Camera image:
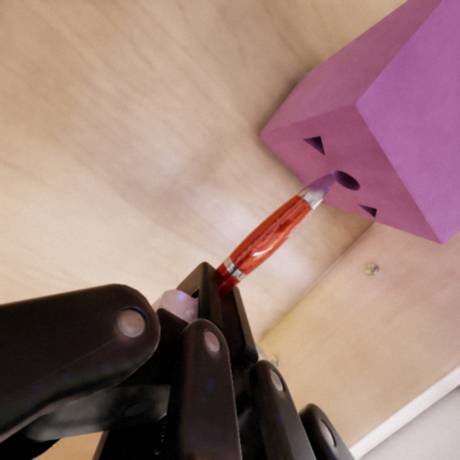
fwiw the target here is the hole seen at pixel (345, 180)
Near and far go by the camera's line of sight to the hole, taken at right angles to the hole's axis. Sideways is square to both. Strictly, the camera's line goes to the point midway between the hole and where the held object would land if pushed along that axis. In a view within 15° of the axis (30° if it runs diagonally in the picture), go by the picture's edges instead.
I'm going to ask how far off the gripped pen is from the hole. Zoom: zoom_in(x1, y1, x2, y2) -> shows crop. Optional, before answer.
zoom_in(230, 110, 380, 260)
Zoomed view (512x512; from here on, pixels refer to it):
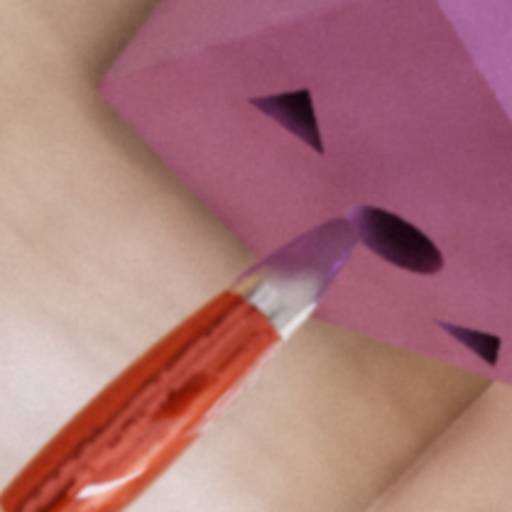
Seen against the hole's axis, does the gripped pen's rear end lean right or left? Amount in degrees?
5° left
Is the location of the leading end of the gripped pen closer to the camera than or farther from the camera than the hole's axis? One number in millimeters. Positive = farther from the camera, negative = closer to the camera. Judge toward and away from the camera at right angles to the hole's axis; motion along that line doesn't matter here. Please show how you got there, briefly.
Leading end at (347, 227), hole at (392, 240)
Gap along the axis ≈ 5.0 mm
Pushed straight in, it lands at (378, 193)
Its miss has a component of 31.9 px closer to the camera
Scale that way ≈ 3.59 px/mm
Offset = 31.9 / 3.59 = 8.9 mm
Final answer: -8.9
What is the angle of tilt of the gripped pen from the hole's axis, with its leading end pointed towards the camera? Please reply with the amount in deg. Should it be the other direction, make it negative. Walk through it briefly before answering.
If it were straight, the gripped pen would be seen about 70° from end-on
It's seen about 66° from end-on
Its rear end leans 70 - 66 = 4° closer to the camera, so its leading end points farther from the camera
Final answer: -4
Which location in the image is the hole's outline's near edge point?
(410, 223)
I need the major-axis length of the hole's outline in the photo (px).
111
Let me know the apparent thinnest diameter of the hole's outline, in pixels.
44
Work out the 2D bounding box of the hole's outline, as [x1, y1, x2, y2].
[345, 205, 443, 274]
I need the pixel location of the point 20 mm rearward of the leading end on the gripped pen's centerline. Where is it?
(221, 346)
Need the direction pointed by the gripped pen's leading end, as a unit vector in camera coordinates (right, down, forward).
[0.71, -0.70, -0.12]
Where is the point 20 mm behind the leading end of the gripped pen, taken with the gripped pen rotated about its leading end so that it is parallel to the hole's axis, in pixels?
(231, 357)
